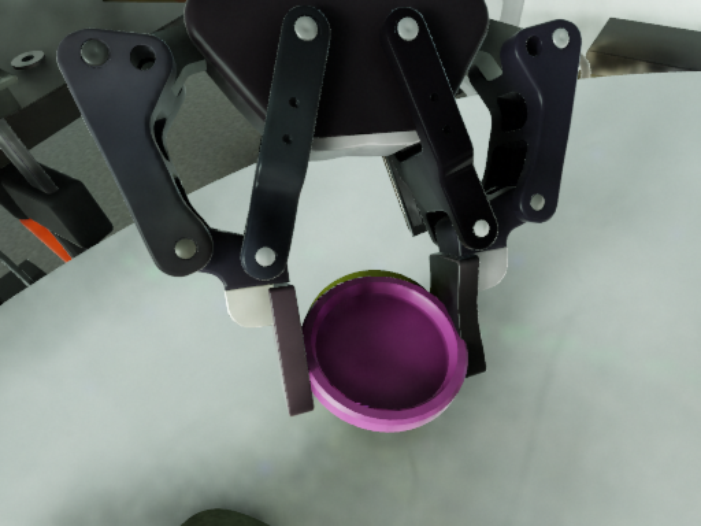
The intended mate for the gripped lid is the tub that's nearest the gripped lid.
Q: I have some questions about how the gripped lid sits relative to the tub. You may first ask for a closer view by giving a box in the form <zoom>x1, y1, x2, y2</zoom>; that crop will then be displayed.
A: <zoom>200, 90, 590, 480</zoom>
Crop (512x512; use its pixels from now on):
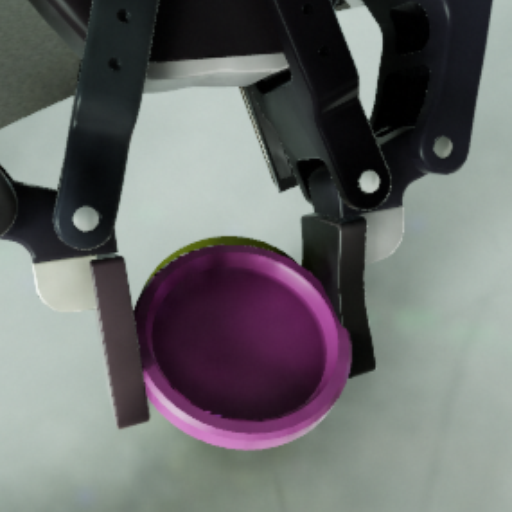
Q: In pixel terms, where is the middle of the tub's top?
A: (227, 308)
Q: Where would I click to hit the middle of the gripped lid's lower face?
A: (238, 342)
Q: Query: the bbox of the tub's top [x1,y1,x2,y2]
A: [137, 236, 319, 397]
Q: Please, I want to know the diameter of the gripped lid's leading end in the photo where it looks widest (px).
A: 218 px
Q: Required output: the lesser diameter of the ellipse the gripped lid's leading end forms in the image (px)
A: 189 px
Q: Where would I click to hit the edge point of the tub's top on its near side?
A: (233, 398)
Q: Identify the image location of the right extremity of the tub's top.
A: (320, 302)
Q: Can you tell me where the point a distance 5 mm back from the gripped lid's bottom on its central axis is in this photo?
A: (240, 330)
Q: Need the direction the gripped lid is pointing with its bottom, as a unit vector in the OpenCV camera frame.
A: [-0.08, 0.66, 0.75]
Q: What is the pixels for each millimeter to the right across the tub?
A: 3.9
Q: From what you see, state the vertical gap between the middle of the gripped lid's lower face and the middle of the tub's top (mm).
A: 5.2 mm
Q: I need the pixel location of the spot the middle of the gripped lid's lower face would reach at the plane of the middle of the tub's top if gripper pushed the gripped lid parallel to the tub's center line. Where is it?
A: (238, 352)
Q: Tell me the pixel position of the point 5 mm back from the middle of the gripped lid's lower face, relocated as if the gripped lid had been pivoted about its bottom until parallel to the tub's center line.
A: (237, 331)
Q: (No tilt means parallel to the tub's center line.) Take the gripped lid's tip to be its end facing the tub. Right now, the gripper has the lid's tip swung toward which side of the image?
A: Left
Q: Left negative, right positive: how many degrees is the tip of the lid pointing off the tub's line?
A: -9°
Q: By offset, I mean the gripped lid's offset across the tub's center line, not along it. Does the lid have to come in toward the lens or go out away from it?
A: out
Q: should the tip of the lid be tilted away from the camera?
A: yes
